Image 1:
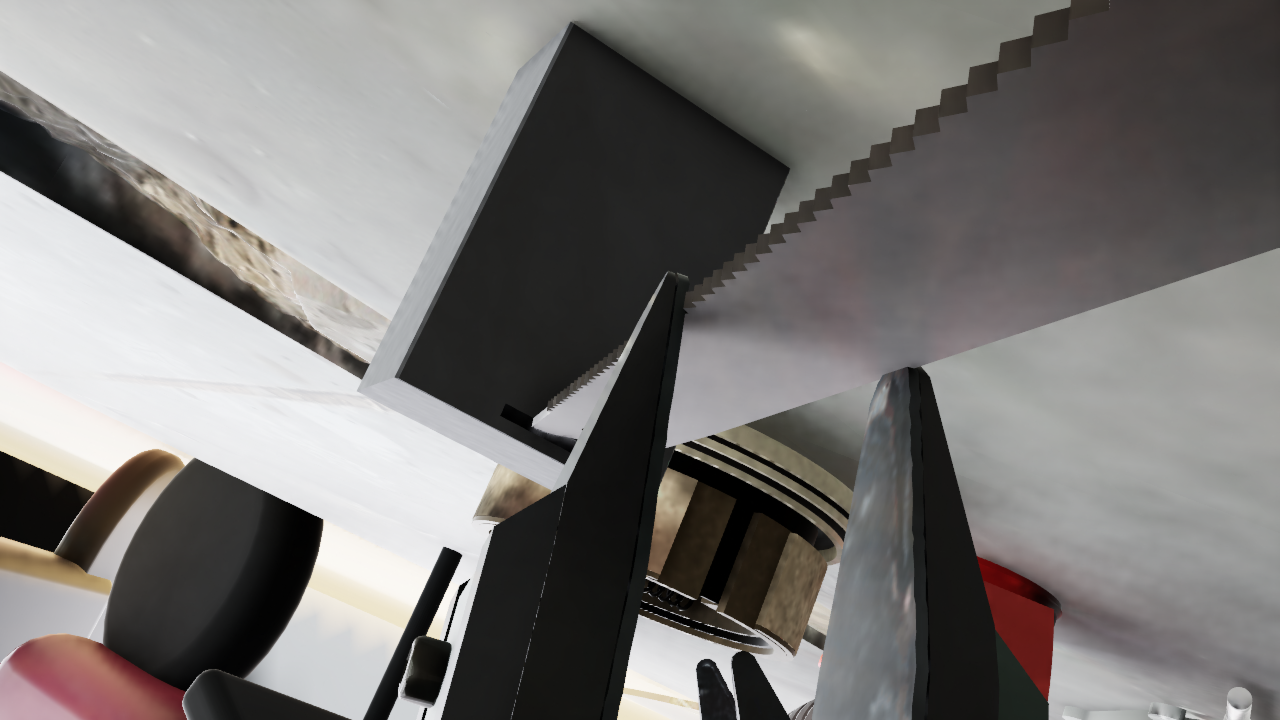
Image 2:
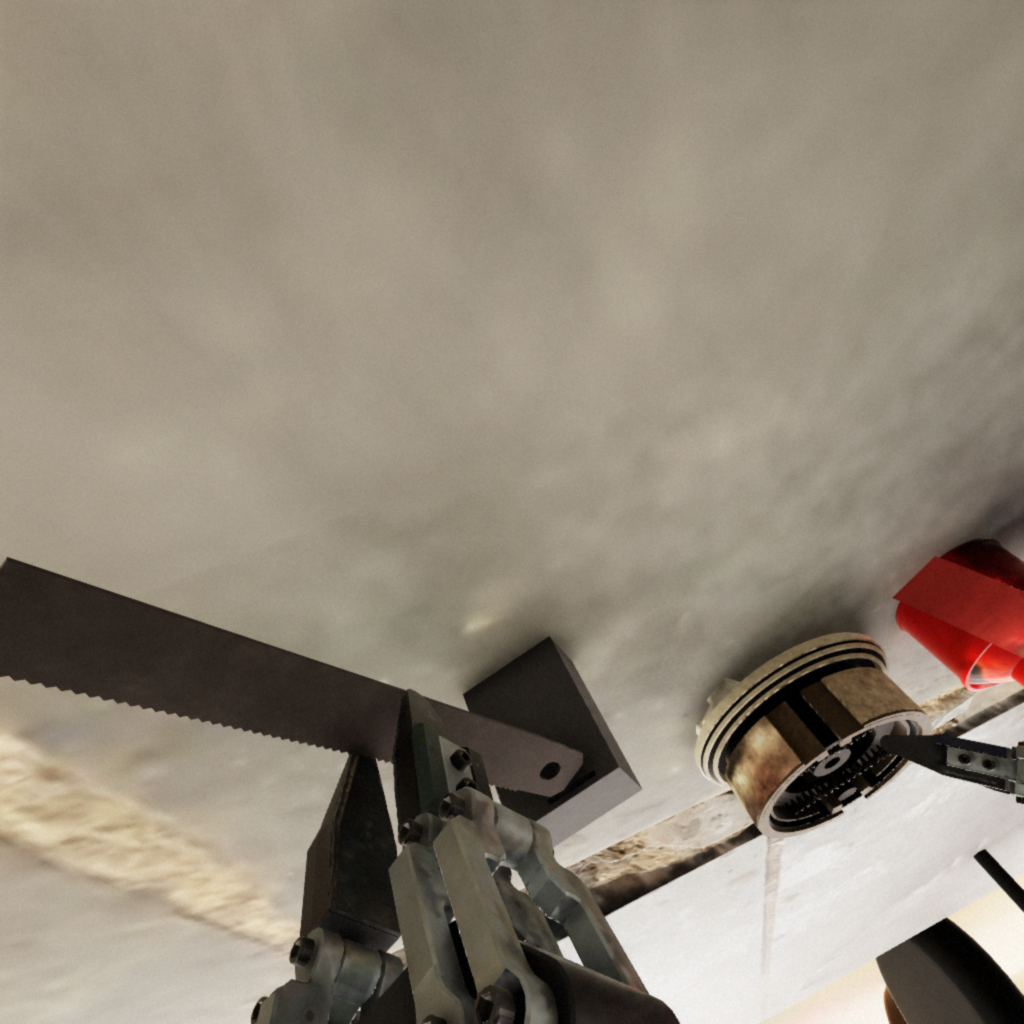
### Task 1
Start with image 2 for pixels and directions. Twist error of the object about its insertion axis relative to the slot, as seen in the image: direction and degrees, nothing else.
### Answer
counterclockwise 14°

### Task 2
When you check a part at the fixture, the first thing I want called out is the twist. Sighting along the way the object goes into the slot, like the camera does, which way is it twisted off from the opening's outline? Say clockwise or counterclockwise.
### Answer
counterclockwise

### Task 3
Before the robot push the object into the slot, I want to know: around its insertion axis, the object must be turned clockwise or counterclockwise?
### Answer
Clockwise

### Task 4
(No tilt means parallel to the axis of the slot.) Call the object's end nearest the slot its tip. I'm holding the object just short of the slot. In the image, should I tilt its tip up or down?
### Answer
Down

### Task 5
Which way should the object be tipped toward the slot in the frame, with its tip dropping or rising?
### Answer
dropping

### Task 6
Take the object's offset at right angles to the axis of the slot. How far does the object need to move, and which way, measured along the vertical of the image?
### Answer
3.2 mm toward the bottom

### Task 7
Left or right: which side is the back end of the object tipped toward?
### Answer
Left

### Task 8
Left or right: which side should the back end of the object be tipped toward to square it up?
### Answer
Right

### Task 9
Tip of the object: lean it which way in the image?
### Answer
Left

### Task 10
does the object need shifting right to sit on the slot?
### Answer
no

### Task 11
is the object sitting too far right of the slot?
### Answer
yes

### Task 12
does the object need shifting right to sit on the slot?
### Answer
no

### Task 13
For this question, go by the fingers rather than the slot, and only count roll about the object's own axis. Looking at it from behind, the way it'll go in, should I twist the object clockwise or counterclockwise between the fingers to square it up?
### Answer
clockwise
